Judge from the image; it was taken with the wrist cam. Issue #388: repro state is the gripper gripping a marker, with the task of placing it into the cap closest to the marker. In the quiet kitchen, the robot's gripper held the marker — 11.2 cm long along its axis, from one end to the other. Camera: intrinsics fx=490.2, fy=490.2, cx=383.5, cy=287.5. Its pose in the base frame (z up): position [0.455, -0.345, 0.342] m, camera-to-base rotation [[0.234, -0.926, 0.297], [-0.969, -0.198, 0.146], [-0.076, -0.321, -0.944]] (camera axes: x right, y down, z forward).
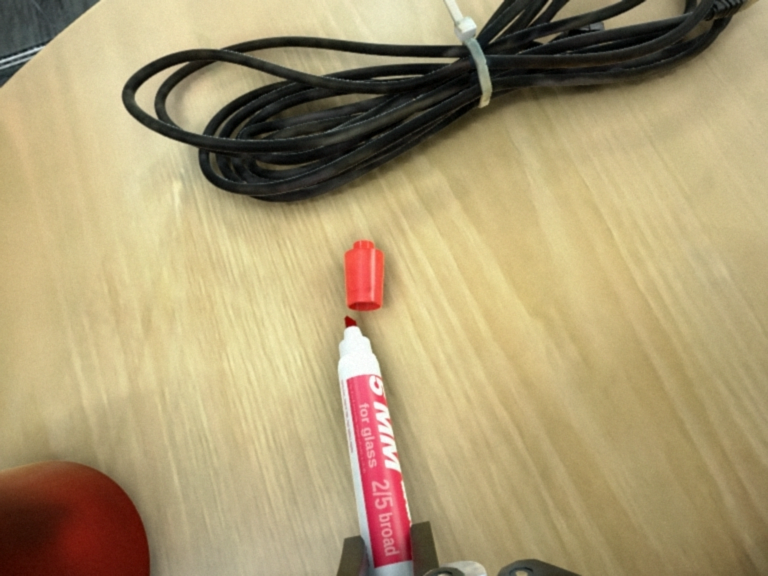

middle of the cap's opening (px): [364, 306]
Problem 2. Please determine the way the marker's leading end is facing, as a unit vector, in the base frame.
[0.87, 0.42, -0.25]
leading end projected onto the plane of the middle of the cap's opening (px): [348, 308]
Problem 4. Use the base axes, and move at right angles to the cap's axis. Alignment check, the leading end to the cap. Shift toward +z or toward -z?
+z
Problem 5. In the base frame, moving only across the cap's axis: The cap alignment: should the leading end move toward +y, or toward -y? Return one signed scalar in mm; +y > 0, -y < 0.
-7.2
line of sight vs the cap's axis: 73°
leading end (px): [347, 317]
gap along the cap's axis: 3.7 mm
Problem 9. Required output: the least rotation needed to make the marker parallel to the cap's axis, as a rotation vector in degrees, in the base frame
[4, -14, -11]
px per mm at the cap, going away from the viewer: 0.7
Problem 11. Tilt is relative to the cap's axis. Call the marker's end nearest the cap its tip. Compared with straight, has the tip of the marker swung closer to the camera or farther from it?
farther
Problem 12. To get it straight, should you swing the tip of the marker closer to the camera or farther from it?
closer
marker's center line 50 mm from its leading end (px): [367, 430]
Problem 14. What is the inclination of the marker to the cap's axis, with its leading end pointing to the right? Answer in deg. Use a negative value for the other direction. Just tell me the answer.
-9
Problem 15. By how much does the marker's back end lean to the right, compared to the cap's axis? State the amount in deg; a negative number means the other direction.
9
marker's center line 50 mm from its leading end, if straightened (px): [347, 439]
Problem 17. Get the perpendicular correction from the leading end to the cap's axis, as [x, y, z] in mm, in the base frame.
[1.9, -7.2, 2.9]
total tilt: 18°
